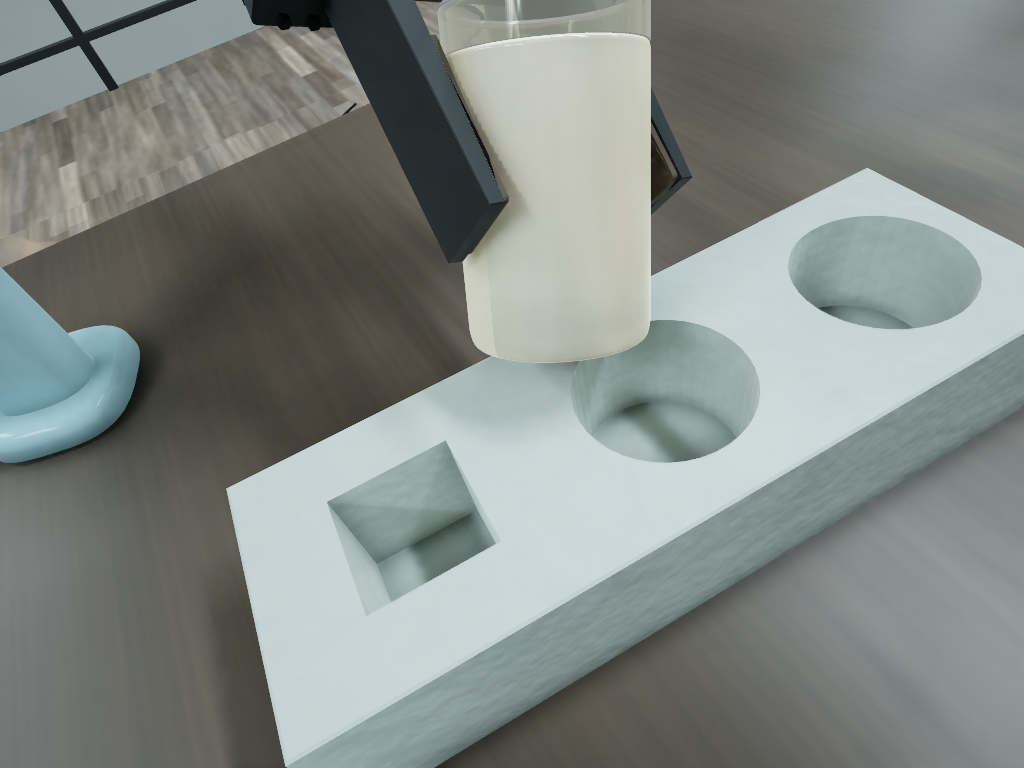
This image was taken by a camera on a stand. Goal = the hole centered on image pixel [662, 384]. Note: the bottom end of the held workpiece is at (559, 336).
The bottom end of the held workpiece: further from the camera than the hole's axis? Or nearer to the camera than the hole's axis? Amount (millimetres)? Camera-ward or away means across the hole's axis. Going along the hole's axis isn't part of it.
12 mm further

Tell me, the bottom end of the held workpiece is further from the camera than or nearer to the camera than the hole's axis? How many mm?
12 mm further

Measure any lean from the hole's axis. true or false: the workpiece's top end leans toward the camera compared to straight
false

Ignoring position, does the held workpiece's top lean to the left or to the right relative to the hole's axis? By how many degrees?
4° right

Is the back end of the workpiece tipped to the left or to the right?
right
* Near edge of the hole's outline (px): (675, 462)
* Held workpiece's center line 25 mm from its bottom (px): (555, 247)
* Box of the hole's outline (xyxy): [570, 320, 759, 462]
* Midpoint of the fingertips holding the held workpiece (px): (573, 215)
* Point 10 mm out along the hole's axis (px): (661, 361)
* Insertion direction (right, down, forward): [0.18, 0.64, 0.75]
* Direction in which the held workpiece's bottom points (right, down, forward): [0.08, 0.94, 0.34]
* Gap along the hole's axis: 12 mm
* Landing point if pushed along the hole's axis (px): (564, 363)
